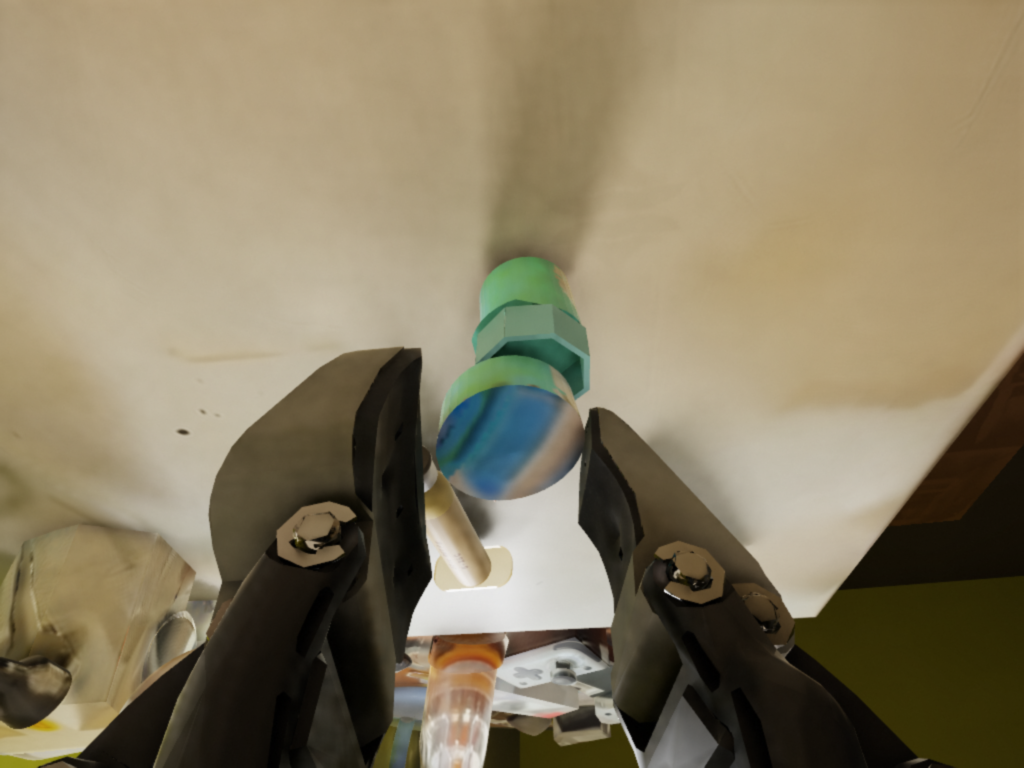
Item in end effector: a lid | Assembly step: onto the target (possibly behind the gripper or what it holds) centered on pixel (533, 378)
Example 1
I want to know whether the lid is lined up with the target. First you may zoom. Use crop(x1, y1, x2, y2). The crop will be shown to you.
crop(380, 220, 690, 530)
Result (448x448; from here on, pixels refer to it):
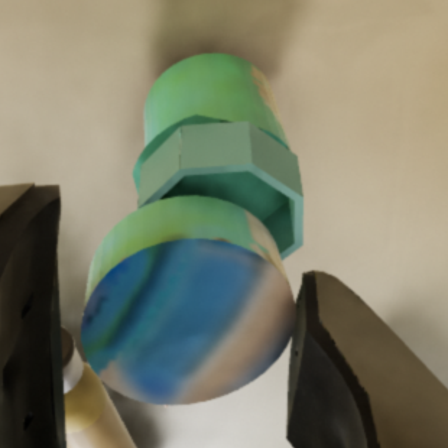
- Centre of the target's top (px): (221, 228)
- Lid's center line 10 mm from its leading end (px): (183, 318)
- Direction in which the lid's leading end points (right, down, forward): [-0.01, -0.52, 0.86]
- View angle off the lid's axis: 34°
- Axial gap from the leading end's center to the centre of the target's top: 6 mm
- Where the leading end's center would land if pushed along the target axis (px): (183, 253)
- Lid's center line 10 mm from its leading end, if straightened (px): (182, 331)
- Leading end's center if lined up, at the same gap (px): (222, 256)

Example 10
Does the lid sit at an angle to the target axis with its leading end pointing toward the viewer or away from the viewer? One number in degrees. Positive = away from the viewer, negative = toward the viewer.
16

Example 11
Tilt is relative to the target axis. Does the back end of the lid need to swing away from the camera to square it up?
Yes

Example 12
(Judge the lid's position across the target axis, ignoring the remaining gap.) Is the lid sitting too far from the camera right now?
Yes
